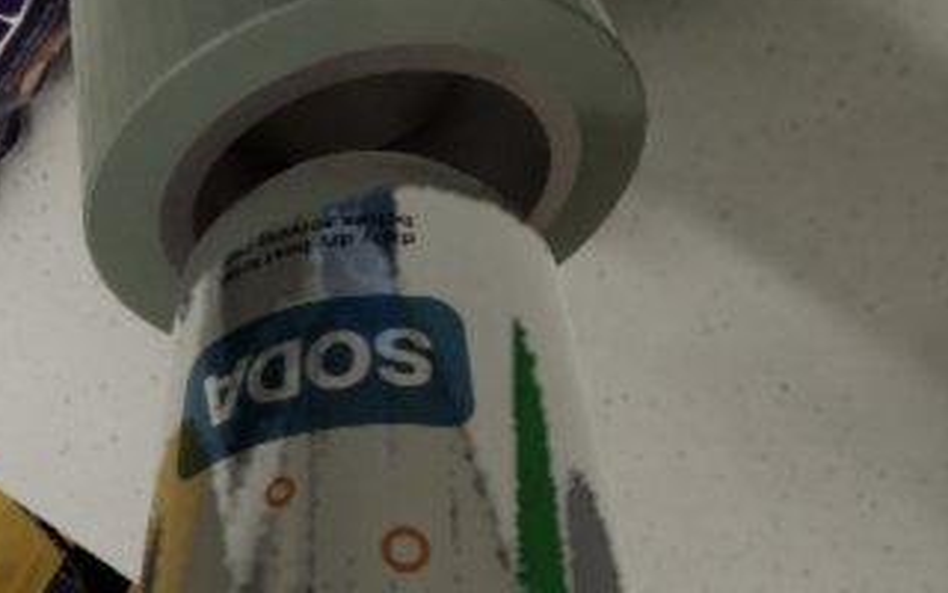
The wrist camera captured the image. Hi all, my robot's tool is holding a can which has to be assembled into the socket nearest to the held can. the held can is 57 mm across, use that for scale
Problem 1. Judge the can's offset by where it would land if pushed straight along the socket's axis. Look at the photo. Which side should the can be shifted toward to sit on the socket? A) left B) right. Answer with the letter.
B

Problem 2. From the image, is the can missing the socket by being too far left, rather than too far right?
Yes

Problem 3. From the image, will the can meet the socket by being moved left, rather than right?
No

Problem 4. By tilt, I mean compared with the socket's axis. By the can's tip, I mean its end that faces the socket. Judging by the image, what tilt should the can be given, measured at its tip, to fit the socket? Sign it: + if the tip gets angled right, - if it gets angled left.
-9°

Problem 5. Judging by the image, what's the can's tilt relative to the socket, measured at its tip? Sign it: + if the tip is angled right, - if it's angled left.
9°

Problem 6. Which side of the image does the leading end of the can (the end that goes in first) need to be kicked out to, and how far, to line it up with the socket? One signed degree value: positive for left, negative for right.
9°

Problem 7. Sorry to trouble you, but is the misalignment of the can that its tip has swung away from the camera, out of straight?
Yes

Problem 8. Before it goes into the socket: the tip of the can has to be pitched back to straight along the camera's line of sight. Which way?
Toward the lens
